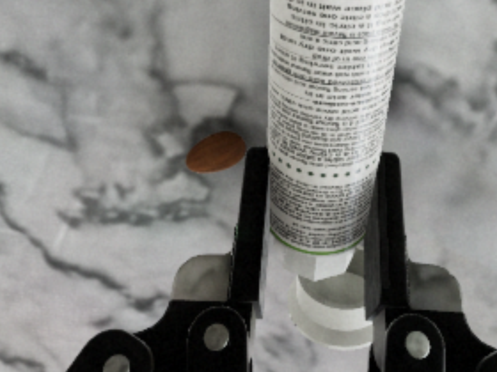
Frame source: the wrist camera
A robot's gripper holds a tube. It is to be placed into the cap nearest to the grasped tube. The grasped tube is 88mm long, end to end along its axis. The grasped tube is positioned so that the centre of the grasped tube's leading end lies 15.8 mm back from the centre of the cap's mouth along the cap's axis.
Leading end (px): (314,247)
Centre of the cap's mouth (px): (342,272)
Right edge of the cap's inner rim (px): (383,275)
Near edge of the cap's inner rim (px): (342,304)
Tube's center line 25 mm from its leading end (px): (320,181)
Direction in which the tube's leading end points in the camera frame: [-0.06, 0.87, 0.49]
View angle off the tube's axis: 42°
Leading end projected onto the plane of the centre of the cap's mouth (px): (313,287)
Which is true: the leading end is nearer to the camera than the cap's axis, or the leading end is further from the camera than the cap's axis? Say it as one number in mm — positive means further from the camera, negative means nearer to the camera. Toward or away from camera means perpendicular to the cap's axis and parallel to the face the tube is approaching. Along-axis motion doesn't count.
-7.1
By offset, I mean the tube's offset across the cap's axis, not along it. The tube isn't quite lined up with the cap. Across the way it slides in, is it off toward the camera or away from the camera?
toward
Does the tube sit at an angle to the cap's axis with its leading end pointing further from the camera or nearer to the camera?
Further
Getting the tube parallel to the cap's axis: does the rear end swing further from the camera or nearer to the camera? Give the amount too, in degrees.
6° further
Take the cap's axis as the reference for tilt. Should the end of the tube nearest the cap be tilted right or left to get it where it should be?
right
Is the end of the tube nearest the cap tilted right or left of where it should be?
left
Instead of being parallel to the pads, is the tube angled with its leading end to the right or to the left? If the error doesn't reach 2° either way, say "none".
none
